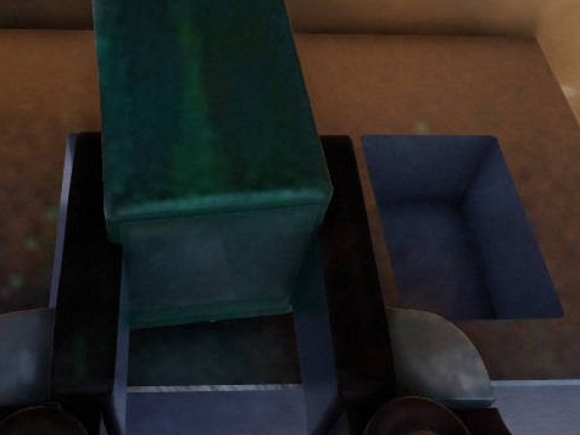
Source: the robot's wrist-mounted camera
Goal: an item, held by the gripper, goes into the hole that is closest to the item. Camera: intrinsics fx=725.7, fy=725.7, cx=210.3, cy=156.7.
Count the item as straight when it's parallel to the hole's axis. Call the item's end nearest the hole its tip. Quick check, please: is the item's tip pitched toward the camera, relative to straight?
No

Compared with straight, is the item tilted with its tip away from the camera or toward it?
It's tilted with its tip away from the camera.

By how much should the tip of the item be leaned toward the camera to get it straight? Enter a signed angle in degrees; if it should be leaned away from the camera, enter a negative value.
5°

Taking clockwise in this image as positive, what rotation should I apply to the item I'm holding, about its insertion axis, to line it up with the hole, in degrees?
+5°

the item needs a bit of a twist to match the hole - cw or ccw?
cw

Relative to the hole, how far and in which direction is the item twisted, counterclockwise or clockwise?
It's twisted 5° counterclockwise.

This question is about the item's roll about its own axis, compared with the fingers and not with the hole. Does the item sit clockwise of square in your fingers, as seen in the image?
No

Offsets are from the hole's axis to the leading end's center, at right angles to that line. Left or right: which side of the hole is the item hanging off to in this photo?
right

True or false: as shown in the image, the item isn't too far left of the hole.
True

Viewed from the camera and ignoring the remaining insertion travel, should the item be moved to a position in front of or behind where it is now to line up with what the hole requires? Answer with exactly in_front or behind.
behind
